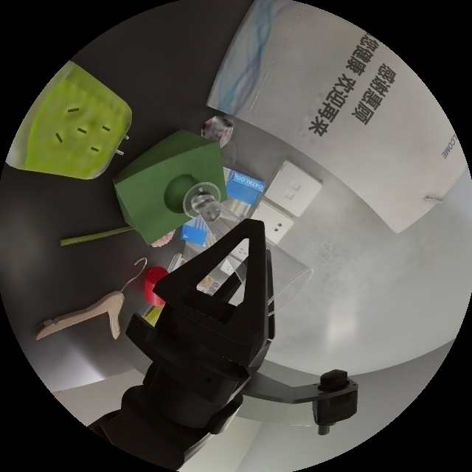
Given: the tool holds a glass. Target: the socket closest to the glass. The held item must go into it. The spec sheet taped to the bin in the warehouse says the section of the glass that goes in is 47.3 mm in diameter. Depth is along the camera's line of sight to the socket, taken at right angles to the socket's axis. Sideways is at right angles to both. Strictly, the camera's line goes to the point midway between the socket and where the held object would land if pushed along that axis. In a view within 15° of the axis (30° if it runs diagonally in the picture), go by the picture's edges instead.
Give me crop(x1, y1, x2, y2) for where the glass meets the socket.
crop(120, 130, 370, 380)
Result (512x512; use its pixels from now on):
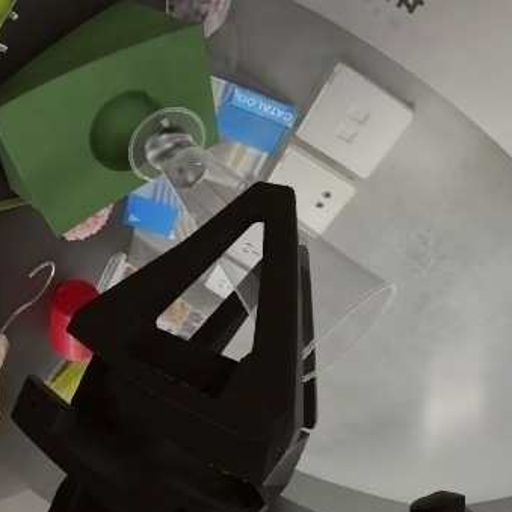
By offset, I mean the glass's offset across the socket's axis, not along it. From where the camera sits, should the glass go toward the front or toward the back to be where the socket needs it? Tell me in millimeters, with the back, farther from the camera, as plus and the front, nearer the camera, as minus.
-15.1 mm
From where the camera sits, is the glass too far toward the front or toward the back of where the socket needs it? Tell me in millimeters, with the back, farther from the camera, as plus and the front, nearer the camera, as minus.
+15.1 mm
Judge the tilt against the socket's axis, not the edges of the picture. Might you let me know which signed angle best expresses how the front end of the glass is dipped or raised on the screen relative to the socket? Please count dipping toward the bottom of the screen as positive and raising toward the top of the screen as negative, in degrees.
-7.7°
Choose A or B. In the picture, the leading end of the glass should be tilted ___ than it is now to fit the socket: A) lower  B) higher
A
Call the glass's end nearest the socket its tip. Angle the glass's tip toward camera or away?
toward
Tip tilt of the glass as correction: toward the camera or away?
As correction, the tip should be tilted 4.0° toward the camera.
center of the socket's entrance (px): (129, 132)
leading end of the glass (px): (167, 145)
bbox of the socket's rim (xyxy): [89, 90, 166, 171]
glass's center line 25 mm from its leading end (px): (187, 166)
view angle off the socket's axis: 32.3°
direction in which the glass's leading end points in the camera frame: [-0.54, -0.58, 0.61]
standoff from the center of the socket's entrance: 17.9 mm
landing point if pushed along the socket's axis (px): (152, 135)
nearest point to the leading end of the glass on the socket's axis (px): (144, 142)
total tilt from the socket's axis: 8.7°
